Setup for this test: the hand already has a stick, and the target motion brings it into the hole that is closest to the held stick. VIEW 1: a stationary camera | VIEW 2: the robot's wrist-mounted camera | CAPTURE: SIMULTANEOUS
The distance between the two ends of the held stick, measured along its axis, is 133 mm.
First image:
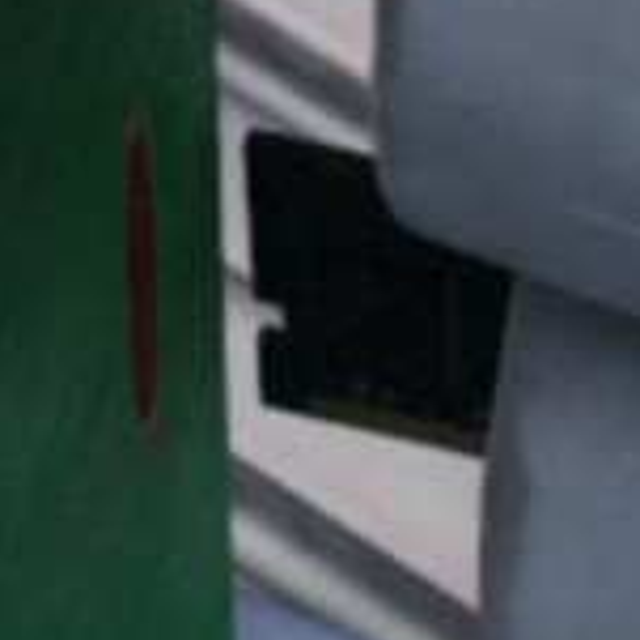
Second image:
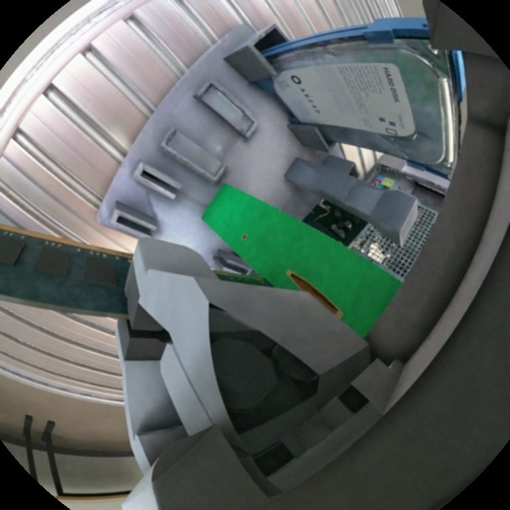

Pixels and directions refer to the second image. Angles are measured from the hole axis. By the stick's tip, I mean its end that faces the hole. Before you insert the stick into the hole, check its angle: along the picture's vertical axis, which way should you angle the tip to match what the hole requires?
Down
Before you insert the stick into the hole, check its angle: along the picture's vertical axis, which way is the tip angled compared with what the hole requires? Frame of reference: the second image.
Up
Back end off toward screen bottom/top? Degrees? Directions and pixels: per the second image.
Toward screen bottom, 8°
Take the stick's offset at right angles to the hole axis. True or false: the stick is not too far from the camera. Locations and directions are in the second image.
False
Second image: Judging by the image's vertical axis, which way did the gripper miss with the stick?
Down
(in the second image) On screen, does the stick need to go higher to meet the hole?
Yes
